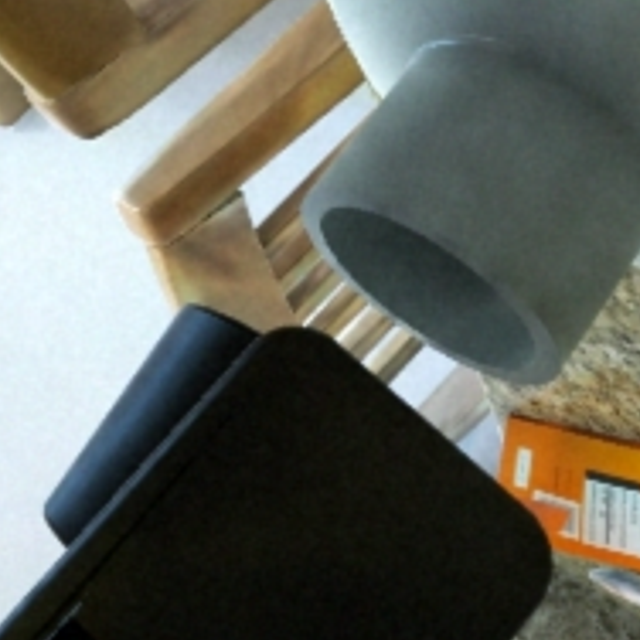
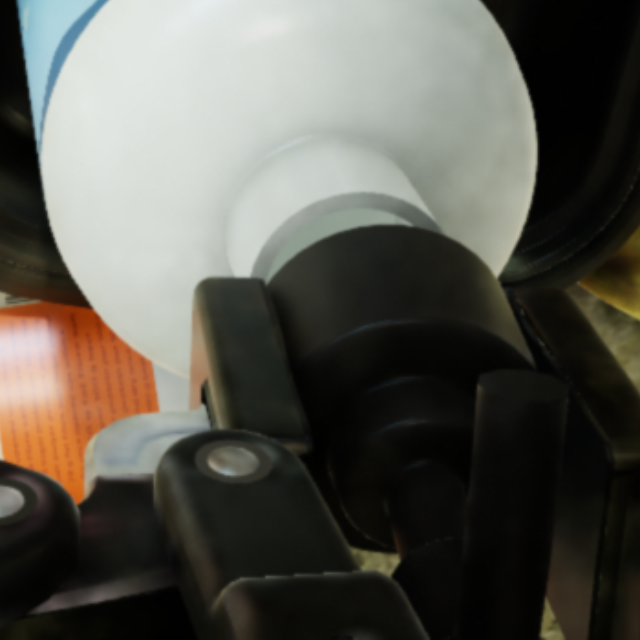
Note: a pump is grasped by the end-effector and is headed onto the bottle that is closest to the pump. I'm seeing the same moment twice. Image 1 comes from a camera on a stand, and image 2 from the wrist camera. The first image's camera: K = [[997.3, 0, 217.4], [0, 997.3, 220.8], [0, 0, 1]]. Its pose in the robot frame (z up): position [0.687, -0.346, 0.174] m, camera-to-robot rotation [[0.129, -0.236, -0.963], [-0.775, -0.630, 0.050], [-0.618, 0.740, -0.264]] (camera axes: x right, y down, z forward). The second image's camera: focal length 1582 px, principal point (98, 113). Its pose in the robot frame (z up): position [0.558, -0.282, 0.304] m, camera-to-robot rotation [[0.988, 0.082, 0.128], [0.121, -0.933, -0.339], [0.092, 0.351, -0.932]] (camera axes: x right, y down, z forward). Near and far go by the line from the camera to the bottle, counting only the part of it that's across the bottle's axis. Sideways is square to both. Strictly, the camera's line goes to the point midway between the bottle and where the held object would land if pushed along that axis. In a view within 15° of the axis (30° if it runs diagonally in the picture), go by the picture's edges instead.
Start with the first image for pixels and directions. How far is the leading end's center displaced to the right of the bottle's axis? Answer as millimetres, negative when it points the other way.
-0.4

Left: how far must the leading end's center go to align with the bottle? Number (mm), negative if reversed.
-0.4

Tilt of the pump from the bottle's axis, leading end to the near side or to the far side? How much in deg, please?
near side, 5°

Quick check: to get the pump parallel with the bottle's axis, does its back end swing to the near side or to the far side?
near side

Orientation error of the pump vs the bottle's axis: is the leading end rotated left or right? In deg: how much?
left, 4°

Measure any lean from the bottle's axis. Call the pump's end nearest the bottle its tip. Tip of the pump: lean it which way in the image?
Right
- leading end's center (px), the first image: (333, 401)
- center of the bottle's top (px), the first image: (421, 291)
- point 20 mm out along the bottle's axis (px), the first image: (270, 495)
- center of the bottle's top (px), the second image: (352, 289)
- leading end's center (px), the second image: (378, 335)
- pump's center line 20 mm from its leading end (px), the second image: (412, 451)
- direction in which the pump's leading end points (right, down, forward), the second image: [0.00, -0.42, 0.91]
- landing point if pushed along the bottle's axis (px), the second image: (352, 286)
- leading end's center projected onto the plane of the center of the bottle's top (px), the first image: (417, 288)
